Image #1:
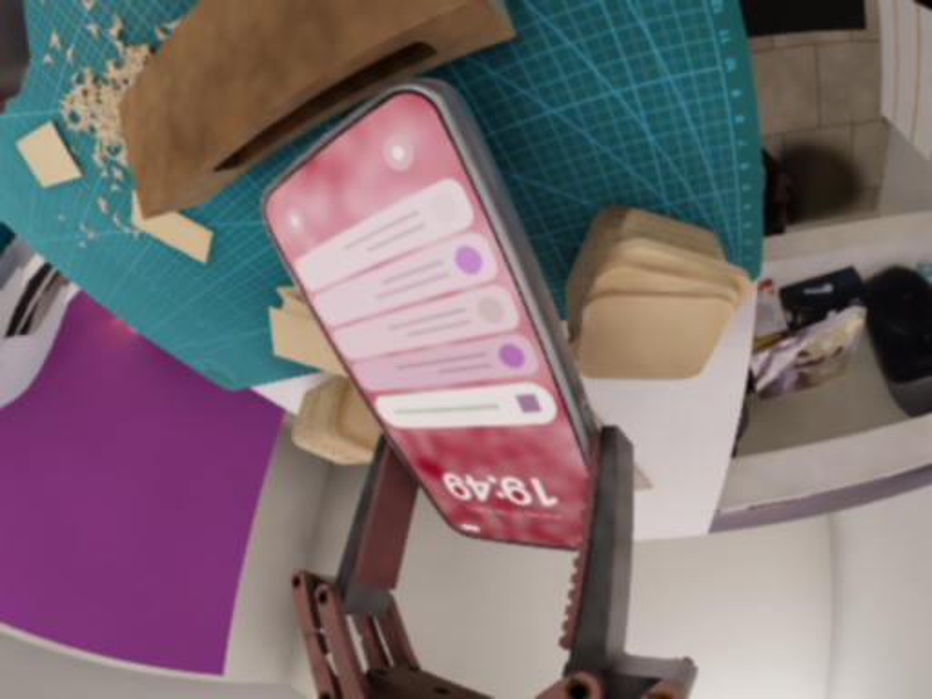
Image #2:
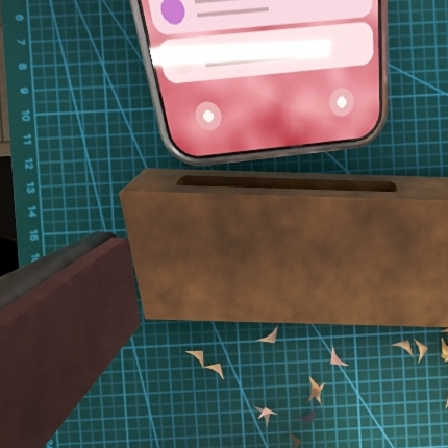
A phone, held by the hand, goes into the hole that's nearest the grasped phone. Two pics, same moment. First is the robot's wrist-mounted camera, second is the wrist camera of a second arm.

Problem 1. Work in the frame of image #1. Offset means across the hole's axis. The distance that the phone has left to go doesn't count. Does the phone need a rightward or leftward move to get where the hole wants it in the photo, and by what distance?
Leftward, 4 mm

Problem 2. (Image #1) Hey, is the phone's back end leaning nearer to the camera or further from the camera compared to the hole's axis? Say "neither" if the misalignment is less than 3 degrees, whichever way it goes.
neither

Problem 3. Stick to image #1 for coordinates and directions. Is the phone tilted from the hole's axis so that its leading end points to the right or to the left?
Left

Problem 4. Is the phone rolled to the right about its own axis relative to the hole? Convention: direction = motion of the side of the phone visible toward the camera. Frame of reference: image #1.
No
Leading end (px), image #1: (327, 137)
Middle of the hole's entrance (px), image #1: (304, 113)
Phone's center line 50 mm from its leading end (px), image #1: (410, 305)
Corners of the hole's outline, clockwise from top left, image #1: (209, 172), (420, 39), (442, 52), (237, 167)
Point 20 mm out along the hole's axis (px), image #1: (325, 182)
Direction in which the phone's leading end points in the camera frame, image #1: [-0.41, -0.84, -0.36]
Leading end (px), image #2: (279, 155)
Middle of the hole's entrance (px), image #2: (287, 183)
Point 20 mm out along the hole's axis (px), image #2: (287, 121)
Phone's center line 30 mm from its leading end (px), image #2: (267, 53)
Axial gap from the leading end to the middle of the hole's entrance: 0.009 m
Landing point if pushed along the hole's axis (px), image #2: (279, 181)
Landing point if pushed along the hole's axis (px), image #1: (318, 108)
